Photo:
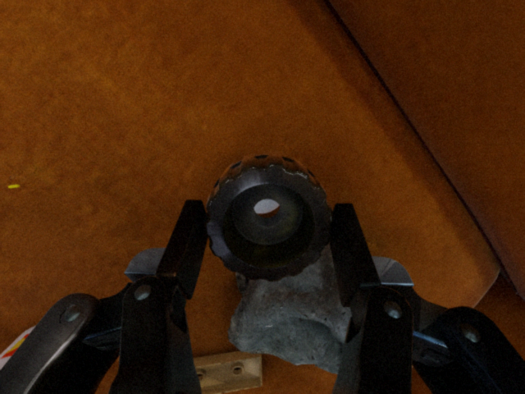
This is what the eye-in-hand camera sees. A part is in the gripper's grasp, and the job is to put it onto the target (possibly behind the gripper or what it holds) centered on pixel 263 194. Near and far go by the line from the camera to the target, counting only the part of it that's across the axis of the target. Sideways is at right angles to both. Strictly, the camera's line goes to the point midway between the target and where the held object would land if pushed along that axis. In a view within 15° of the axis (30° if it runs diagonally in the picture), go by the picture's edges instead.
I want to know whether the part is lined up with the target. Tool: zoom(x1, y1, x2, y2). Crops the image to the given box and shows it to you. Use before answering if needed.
zoom(190, 110, 370, 290)
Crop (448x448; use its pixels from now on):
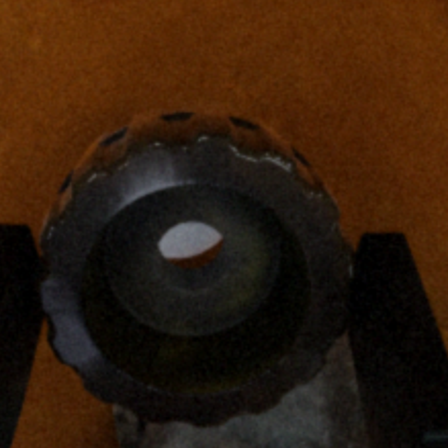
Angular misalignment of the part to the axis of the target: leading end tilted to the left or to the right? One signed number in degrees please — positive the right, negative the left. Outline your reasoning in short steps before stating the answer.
Leading end at (190, 236)
30 mm back along its center line: (195, 292)
If it were straight, that would be at (213, 291)
The difference has a component of 17.0 px to the left
At about 5.55 px/mm, that's 17.0 / 5.55 = 3.1 mm
Its back end leans asin(3.1 / 30) = 6° that way, so its leading end points to the right
Answer: +6
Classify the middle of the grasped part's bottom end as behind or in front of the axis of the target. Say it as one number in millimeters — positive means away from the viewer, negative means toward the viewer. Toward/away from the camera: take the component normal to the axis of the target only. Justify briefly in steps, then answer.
Leading end at (190, 236), target at (182, 209)
Gap along the axis ≈ 8.7 mm
Pushed straight on, it lands at (185, 225)
Its miss has a component of 14.8 px away from the viewer
Scale that way ≈ 3.83 px/mm
Offset = 14.8 / 3.83 = 3.9 mm
Answer: +3.9
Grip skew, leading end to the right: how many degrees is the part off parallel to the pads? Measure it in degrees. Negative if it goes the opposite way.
-3
